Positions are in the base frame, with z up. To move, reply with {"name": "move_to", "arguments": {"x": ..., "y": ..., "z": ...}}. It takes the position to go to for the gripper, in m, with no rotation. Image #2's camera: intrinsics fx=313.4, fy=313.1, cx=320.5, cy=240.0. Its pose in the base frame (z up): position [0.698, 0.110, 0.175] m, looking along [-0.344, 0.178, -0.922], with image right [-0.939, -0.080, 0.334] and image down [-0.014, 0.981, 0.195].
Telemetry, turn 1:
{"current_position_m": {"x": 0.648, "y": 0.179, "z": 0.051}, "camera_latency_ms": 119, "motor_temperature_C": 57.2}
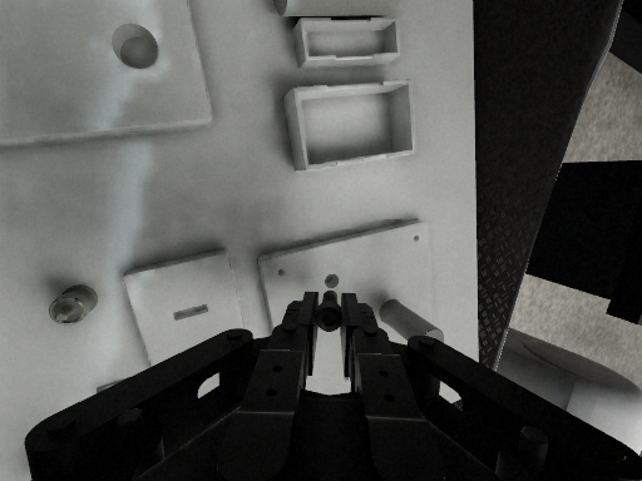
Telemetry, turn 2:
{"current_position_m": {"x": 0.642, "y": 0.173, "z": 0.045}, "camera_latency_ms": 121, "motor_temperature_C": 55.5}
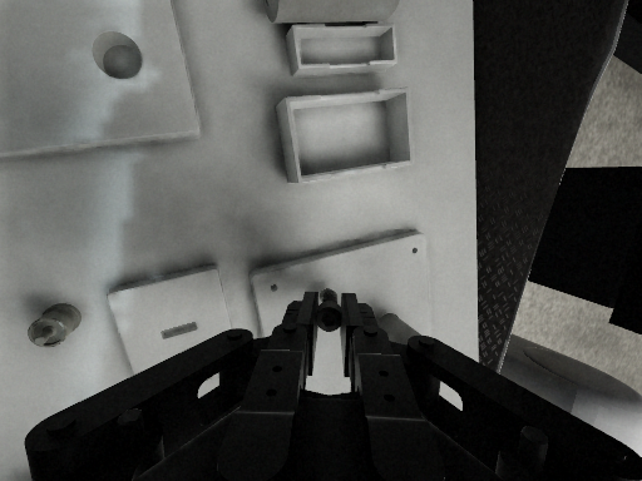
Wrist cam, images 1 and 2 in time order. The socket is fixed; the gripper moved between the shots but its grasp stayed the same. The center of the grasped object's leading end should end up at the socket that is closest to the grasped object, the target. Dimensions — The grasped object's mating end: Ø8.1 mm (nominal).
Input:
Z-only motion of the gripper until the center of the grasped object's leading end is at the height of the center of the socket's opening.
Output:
{"name": "move_to", "arguments": {"x": 0.642, "y": 0.173, "z": 0.039}}
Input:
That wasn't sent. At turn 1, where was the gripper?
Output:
{"x": 0.648, "y": 0.179, "z": 0.051}
